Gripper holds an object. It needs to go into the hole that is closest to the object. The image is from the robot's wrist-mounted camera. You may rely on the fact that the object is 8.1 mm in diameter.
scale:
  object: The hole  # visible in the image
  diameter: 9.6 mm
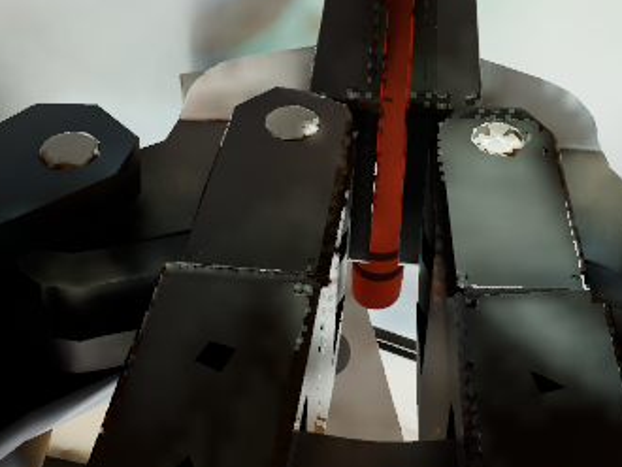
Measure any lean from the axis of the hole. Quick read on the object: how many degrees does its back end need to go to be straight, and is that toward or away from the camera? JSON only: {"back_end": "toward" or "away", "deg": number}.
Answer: {"back_end": "toward", "deg": 6}
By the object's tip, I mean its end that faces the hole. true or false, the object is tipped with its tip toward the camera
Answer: true
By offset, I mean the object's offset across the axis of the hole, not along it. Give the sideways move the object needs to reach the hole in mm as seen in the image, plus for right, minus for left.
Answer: -8 mm
